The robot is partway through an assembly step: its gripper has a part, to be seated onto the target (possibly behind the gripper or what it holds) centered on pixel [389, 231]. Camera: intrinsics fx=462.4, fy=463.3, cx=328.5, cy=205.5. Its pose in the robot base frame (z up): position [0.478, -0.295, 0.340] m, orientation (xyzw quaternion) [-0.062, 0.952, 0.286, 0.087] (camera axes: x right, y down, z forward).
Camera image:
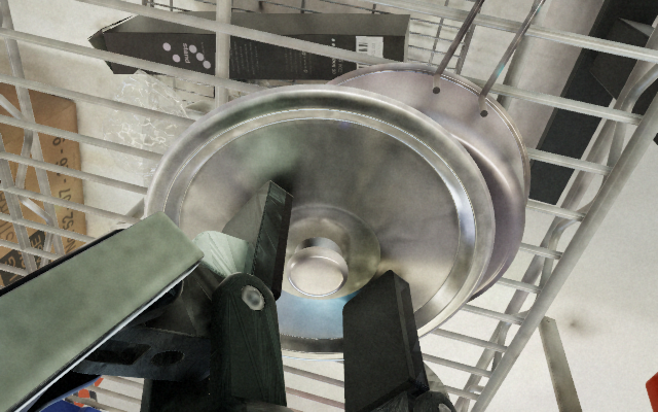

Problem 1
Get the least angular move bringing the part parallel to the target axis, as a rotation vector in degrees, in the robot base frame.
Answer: [1, 10, 0]
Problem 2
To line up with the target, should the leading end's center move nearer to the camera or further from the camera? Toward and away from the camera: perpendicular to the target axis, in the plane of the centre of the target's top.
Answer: Further
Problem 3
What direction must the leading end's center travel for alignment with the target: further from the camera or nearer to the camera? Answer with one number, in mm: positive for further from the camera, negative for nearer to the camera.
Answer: 6.5
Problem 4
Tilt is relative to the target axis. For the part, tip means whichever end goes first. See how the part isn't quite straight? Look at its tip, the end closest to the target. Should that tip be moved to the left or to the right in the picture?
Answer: Right
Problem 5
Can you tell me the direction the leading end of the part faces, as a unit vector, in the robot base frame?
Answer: [0.18, -0.02, -0.98]
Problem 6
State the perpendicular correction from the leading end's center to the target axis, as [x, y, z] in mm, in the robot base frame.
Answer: [-19.7, 8.4, 0.0]
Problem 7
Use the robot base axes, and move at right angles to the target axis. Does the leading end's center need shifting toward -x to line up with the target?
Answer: Yes
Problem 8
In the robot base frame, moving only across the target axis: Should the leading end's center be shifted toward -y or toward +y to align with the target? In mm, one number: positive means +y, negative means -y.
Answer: 8.4
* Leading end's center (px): (319, 245)
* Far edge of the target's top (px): (364, 314)
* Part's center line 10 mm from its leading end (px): (317, 268)
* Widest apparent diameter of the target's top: 251 px
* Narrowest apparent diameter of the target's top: 201 px
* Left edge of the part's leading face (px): (173, 224)
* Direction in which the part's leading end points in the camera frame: [0.03, -0.57, 0.82]
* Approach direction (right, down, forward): [0.20, -0.53, 0.82]
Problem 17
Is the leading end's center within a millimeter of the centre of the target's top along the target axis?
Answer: No
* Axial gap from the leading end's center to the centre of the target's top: 25.0 mm
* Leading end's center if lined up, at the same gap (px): (381, 279)
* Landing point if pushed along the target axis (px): (335, 200)
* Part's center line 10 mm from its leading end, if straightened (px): (311, 267)
